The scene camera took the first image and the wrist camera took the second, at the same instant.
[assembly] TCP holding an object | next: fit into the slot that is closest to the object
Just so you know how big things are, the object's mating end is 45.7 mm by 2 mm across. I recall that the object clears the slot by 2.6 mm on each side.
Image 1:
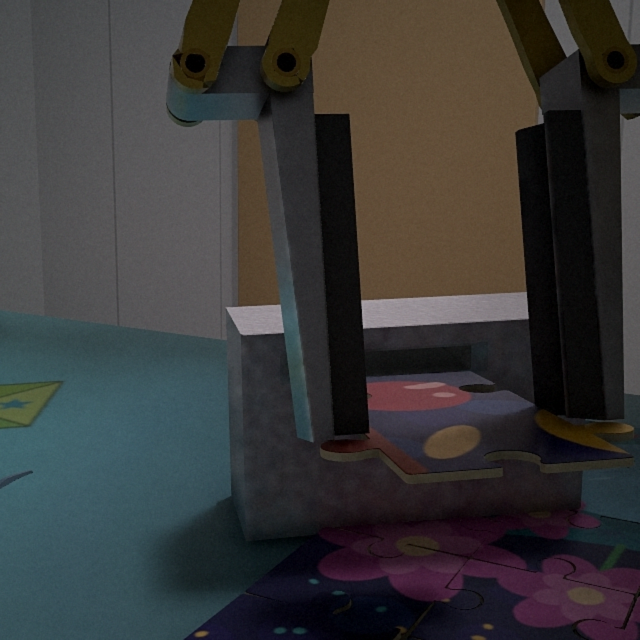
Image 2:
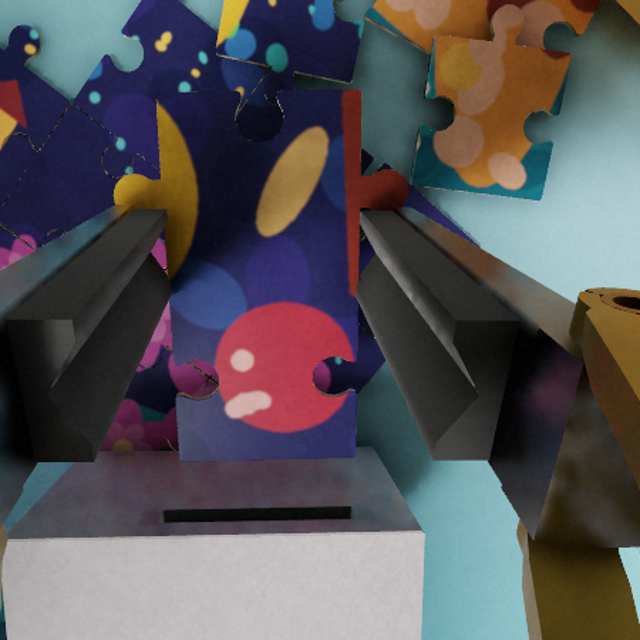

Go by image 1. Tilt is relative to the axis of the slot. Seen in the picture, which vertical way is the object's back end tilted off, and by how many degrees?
Up, 5°
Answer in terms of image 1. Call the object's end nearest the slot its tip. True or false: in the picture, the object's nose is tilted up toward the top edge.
False
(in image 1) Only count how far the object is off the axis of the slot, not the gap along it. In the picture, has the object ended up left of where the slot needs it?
Yes
